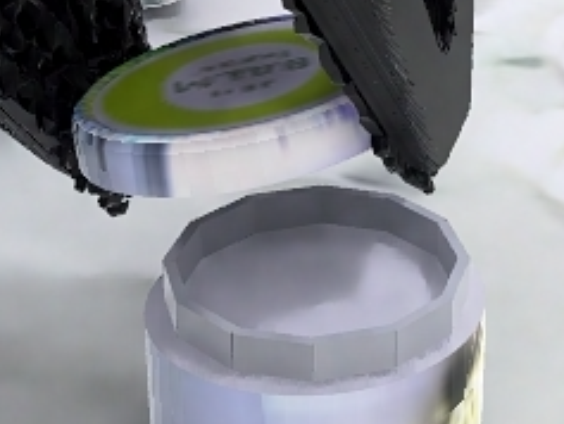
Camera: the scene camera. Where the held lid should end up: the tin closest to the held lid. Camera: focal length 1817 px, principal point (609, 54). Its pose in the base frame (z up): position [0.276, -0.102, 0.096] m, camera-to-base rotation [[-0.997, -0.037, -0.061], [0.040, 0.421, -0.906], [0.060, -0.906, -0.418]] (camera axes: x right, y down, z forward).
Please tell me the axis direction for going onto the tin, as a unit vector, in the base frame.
[0.00, 0.00, -1.00]
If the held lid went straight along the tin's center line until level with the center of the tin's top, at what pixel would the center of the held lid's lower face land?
(261, 212)
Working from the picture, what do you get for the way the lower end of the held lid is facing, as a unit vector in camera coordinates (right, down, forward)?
[0.14, 0.93, 0.35]
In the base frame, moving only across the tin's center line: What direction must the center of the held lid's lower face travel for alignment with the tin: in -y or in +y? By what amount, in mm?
+y, 10.2 mm
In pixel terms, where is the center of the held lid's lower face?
(259, 123)
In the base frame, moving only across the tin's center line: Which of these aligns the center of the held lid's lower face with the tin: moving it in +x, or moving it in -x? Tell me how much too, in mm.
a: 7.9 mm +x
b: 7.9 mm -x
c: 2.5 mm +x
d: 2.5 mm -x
b
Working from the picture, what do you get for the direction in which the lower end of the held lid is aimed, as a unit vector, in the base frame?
[-0.19, 0.08, -0.98]
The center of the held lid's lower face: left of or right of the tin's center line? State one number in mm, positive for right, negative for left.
-6.6
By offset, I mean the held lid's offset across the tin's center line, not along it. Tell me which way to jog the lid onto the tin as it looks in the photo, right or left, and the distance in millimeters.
Right, 6.6 millimeters
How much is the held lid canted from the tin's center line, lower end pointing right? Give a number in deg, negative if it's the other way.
10.4
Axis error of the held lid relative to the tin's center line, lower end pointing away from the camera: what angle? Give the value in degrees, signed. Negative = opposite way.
-6.1
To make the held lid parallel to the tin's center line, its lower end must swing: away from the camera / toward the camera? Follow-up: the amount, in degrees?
away, 6.1°
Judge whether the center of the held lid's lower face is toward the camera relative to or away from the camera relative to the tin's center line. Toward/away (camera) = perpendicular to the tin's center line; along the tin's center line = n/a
away
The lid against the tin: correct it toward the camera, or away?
toward the camera
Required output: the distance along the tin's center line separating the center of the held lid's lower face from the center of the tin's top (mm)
12.2 mm
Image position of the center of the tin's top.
(317, 258)
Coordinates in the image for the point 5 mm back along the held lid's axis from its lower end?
(250, 84)
